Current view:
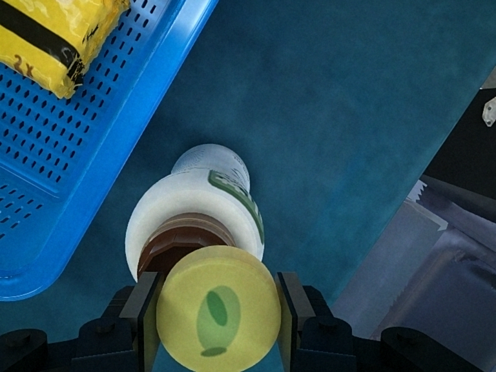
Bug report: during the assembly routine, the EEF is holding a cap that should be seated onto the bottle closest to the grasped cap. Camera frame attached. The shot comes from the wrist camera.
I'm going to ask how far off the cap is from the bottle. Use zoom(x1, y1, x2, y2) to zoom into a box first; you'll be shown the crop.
zoom(80, 102, 350, 372)
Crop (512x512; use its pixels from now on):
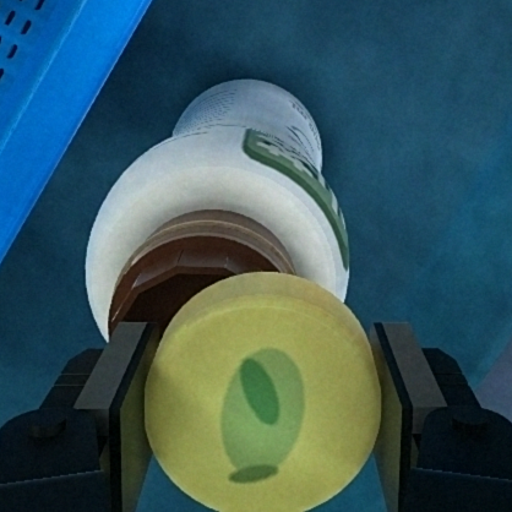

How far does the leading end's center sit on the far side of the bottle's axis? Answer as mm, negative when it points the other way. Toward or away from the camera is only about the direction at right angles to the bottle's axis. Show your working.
Leading end at (265, 373), bottle at (198, 352)
Gap along the axis ≈ 3.8 mm
Pushed straight on, it lands at (265, 365)
Its miss has a component of 4.1 px farther from the camera
Scale that way ≈ 5.05 px/mm
Offset = 4.1 / 5.05 = 0.8 mm
Answer: 0.8

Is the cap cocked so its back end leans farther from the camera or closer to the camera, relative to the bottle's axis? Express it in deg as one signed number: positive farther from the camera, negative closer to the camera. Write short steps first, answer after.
If it were straight, the cap would be seen about 25° from end-on
It's seen about 24° from end-on
Its back end leans 25 - 24 = 1° closer to the camera, so its leading end points farther from the camera
Answer: -1
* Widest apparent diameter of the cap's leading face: 217 px
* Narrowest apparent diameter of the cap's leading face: 203 px
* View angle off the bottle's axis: 24 deg
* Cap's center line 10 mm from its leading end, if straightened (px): (264, 399)
